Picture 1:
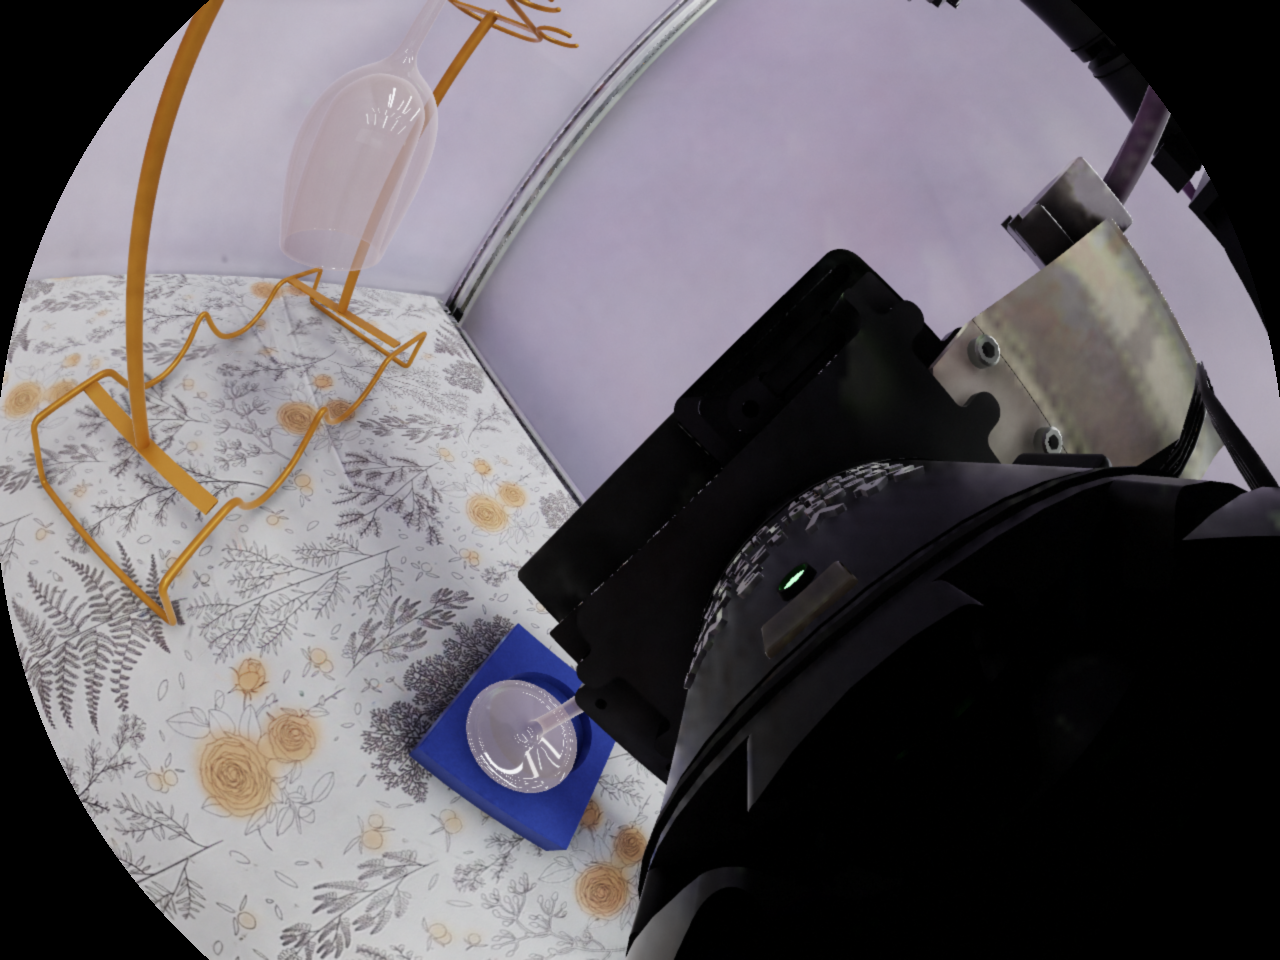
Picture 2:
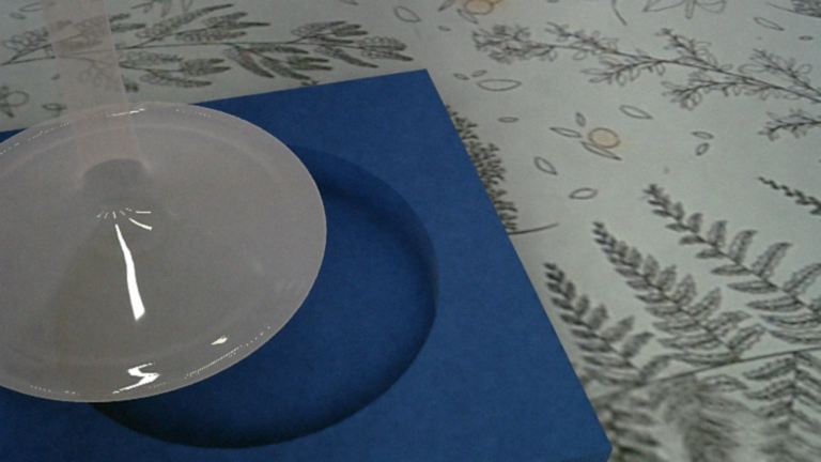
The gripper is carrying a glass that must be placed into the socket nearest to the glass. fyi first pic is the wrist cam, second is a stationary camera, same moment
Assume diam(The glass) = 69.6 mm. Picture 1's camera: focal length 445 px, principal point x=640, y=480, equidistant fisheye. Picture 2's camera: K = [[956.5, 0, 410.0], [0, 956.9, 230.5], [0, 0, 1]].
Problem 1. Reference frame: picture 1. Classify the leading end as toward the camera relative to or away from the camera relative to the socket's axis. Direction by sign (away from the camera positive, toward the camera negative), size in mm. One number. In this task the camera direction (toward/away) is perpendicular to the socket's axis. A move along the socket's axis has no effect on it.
-20.4

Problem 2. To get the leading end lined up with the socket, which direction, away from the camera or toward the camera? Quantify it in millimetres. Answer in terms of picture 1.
Away, 20.4 mm

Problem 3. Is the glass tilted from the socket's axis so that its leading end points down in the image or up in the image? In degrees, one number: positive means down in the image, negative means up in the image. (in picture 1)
0.4

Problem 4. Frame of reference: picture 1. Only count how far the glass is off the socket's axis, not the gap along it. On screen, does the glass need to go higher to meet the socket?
Yes

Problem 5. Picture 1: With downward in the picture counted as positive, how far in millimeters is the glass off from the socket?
+0.7 mm
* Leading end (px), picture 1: x=523, y=735
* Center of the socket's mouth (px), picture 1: x=543, y=723
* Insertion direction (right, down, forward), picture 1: [-0.61, 0.64, 0.47]
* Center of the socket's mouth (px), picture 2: x=245, y=274
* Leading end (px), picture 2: x=129, y=237
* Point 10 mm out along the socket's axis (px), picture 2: x=240, y=237
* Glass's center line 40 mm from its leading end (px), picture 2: x=85, y=54
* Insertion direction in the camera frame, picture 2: [-0.05, 0.67, 0.74]
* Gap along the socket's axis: 6.1 mm
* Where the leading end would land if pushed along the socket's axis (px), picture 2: x=134, y=260
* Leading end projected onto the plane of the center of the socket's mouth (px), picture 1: x=518, y=737

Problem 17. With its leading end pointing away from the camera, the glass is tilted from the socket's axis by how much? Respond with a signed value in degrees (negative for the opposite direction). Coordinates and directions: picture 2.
-0.3
